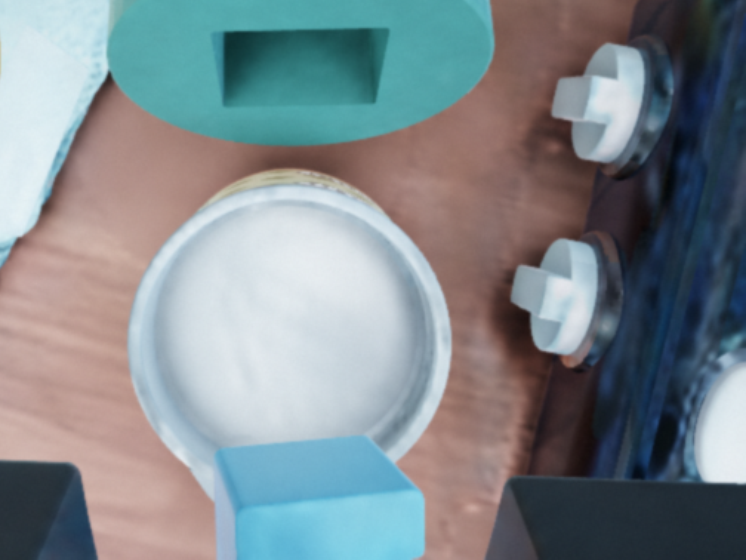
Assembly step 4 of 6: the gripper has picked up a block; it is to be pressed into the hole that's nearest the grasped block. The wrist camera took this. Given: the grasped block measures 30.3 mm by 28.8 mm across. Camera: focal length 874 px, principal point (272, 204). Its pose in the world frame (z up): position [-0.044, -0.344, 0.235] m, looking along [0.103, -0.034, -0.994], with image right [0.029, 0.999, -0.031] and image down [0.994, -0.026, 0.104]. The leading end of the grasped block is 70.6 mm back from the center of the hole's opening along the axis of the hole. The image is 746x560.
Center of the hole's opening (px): (299, 71)
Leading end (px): (310, 466)
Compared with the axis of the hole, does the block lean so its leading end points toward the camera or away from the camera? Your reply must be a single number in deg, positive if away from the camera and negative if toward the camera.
-23
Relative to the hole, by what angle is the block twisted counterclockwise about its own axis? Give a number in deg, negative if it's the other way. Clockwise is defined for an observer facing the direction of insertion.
-12
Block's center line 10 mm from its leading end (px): (312, 523)
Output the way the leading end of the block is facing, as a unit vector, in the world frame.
[-1.00, 0.00, -0.04]
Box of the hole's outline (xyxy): [210, 27, 390, 107]
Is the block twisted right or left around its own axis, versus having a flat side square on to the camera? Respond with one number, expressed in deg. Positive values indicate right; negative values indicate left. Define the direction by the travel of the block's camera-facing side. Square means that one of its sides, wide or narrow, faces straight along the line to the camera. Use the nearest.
13
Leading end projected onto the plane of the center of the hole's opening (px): (300, 94)
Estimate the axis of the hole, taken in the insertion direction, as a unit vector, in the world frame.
[-0.90, 0.00, -0.43]
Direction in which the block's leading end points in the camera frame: [-0.03, -1.00, -0.06]
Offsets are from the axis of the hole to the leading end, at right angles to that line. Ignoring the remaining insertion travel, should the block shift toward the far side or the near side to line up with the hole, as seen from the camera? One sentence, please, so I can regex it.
It should shift toward the near side.
